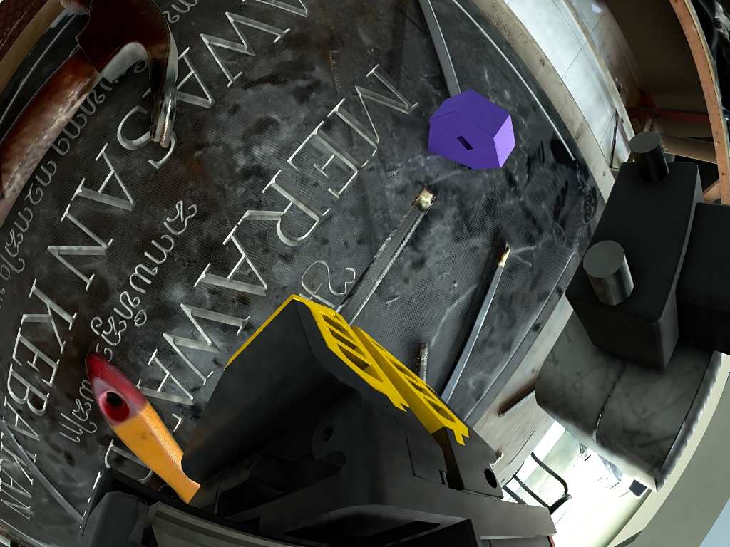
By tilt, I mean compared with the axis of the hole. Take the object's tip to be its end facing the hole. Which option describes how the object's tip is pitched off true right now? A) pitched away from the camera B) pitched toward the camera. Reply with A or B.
A
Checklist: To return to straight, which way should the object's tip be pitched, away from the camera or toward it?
The tip should be pitched 9° toward the camera.
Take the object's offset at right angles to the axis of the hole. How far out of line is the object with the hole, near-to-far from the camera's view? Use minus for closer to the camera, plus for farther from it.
-4.6 mm
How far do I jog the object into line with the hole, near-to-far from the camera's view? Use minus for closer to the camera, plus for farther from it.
+4.6 mm
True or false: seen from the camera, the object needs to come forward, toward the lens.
False
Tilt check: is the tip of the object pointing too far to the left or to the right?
left
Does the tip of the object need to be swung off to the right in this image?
Yes.
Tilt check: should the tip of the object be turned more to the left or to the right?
right
